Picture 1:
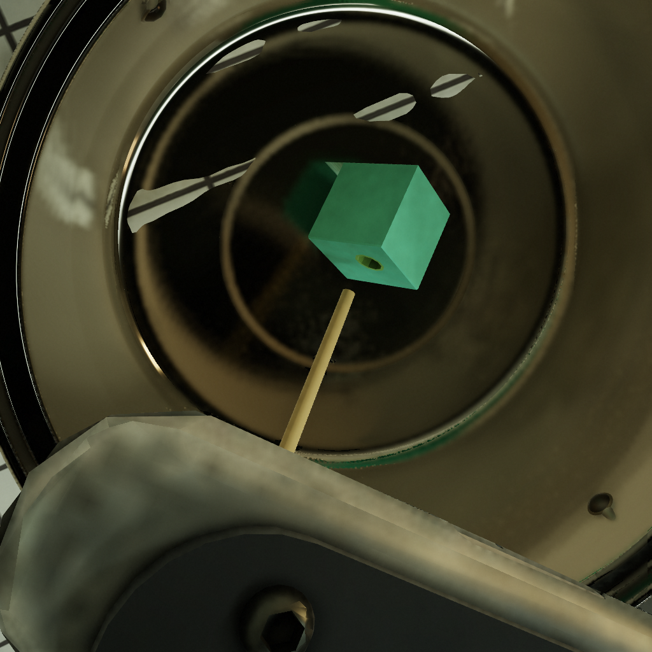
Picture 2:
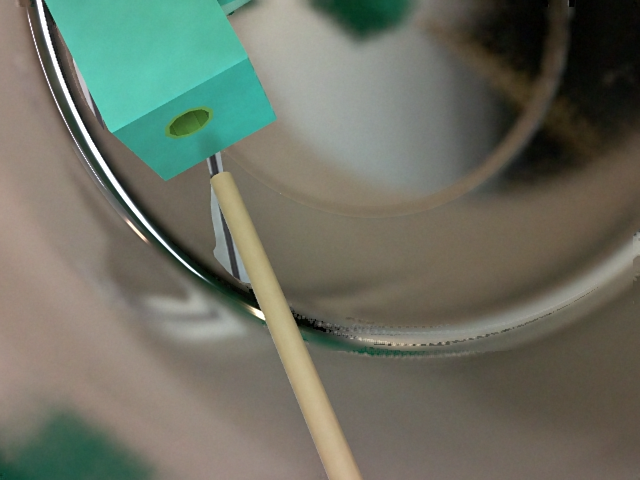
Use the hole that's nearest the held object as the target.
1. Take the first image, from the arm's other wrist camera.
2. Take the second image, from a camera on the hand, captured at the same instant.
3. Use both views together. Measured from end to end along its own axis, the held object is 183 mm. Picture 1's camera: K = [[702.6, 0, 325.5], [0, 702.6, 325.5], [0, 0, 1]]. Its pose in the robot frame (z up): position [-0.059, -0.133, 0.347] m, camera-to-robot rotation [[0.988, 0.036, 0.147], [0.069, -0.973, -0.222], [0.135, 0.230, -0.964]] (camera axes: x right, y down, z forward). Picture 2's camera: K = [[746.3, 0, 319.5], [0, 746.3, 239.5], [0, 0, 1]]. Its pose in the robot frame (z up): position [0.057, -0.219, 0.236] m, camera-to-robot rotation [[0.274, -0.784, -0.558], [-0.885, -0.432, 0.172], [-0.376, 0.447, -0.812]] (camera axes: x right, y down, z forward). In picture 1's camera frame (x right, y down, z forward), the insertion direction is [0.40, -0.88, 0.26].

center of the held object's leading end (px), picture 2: (220, 178)
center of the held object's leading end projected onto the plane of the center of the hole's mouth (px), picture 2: (194, 127)

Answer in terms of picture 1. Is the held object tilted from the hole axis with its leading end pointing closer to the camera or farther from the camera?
farther
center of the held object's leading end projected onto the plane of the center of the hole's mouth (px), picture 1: (362, 262)
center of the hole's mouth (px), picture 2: (189, 122)
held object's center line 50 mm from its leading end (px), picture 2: (324, 426)
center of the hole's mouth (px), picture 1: (369, 262)
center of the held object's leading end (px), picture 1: (348, 292)
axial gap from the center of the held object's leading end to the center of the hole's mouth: 11.7 mm
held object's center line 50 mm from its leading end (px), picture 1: (293, 431)
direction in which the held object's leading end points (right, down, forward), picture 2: [-0.39, -0.85, 0.35]

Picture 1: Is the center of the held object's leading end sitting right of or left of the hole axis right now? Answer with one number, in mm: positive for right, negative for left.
-2.1
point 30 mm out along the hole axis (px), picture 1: (332, 343)

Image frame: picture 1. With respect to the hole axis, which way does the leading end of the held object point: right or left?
left
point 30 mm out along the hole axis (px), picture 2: (260, 258)

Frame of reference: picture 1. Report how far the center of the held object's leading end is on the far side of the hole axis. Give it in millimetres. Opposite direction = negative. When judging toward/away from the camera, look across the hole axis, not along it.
+1.9

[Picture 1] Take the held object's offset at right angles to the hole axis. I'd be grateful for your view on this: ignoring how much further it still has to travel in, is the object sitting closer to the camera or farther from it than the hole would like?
farther
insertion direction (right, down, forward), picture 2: [-0.47, -0.85, 0.24]

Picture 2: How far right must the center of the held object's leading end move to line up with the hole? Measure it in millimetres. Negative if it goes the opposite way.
-0.4
